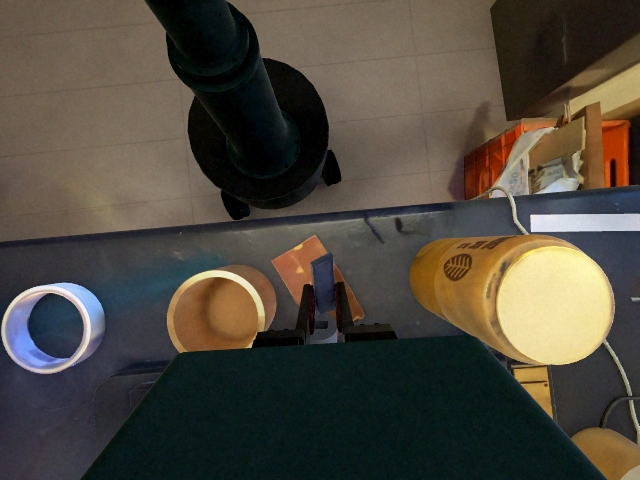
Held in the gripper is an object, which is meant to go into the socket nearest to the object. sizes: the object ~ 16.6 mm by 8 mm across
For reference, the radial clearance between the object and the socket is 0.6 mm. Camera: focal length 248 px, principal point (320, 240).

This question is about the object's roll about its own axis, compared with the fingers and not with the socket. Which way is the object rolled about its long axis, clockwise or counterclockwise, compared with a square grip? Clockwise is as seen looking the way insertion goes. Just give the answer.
Counterclockwise

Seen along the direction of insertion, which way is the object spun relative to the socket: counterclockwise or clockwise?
It's spun counterclockwise.

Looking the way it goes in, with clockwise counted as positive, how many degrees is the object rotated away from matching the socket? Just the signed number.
-19

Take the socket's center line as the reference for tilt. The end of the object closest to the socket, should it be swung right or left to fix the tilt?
It should be swung left.

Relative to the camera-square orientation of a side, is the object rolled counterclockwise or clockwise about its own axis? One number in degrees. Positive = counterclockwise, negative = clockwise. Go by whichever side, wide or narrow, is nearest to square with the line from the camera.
17

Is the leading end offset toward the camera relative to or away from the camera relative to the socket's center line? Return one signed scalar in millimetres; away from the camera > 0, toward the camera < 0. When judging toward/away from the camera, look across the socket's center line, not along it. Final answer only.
-5

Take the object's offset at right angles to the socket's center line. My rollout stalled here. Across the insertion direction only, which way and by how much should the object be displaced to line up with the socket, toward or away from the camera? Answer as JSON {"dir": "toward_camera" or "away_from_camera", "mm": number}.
{"dir": "away_from_camera", "mm": 5}

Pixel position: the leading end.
(326, 310)

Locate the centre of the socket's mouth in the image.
(317, 324)

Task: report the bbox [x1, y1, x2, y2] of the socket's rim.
[307, 321, 328, 328]

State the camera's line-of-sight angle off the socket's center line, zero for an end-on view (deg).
45

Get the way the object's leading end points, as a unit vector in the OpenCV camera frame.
[0.08, 0.89, 0.45]

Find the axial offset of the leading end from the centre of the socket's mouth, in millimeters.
21

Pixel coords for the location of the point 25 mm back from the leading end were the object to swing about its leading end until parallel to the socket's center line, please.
(326, 285)

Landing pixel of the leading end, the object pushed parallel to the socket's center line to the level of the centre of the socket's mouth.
(325, 329)
